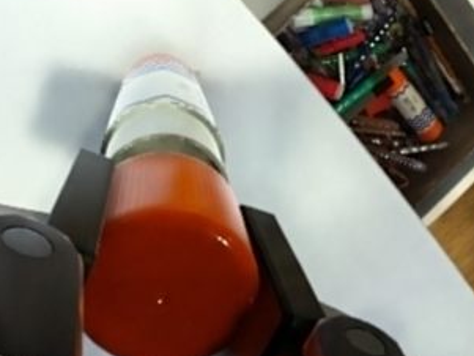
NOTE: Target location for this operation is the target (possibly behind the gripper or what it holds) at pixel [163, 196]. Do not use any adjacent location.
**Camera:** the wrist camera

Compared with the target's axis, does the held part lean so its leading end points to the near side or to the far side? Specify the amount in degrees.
0°
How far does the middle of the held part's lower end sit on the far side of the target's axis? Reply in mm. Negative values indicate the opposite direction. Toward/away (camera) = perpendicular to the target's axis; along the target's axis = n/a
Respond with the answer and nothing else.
+4
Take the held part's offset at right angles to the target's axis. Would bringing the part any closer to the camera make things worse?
No
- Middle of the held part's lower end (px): (162, 224)
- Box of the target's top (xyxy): [96, 132, 229, 255]
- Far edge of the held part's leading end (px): (164, 289)
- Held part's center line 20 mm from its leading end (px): (163, 282)
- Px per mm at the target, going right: 5.7
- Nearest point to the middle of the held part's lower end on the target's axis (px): (163, 201)
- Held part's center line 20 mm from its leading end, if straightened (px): (163, 281)
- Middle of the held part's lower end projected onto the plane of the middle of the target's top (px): (162, 219)
